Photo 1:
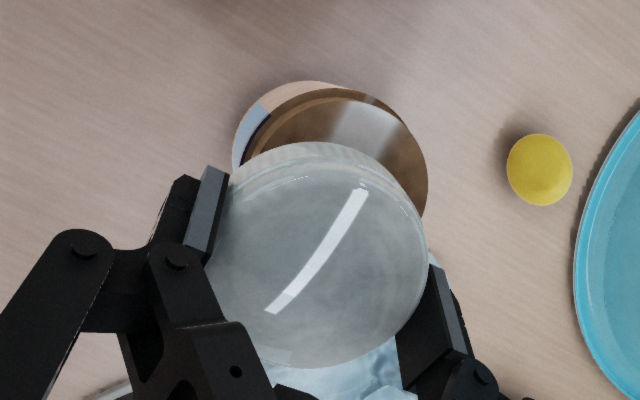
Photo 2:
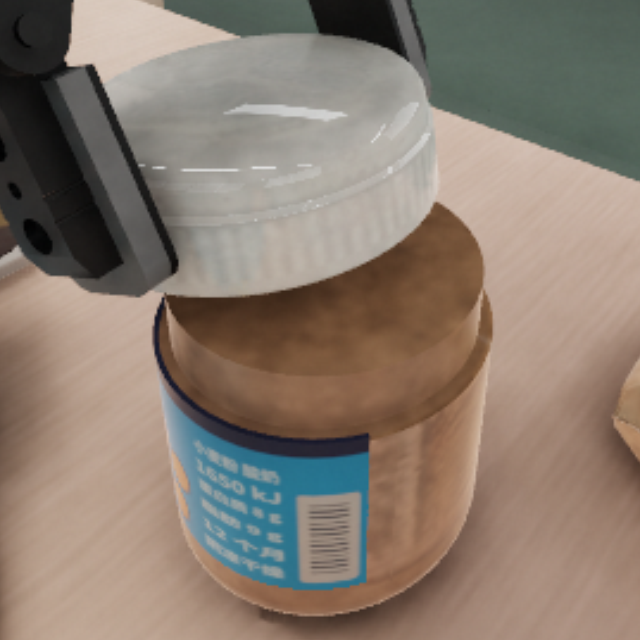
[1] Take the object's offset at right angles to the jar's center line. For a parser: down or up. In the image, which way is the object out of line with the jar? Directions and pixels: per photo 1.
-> down
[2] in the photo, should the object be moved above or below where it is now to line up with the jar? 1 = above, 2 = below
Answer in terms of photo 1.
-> 1
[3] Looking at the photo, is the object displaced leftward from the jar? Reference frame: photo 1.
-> Yes
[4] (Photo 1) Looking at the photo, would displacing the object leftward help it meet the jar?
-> No
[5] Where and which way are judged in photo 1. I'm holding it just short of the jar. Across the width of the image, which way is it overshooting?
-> To the left.
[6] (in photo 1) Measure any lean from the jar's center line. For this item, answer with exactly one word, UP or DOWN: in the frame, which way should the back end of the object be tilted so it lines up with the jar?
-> UP
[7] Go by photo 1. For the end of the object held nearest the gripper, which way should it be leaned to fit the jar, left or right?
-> right
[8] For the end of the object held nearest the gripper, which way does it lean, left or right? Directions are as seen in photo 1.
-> left
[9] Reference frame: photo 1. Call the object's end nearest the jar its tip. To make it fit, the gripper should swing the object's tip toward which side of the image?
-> Left
